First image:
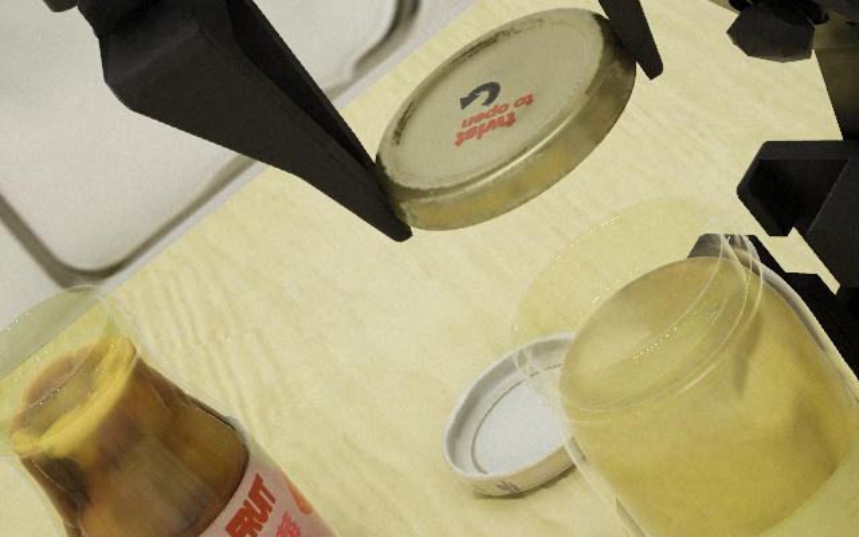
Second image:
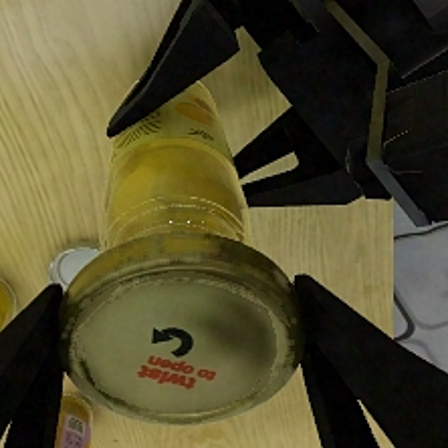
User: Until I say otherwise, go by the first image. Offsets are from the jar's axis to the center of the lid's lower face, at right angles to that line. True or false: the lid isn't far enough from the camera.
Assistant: False
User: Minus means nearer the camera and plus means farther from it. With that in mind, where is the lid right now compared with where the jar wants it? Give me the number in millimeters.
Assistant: +17.7 mm
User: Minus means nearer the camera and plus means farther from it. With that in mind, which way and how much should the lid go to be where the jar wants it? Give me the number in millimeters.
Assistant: -17.7 mm
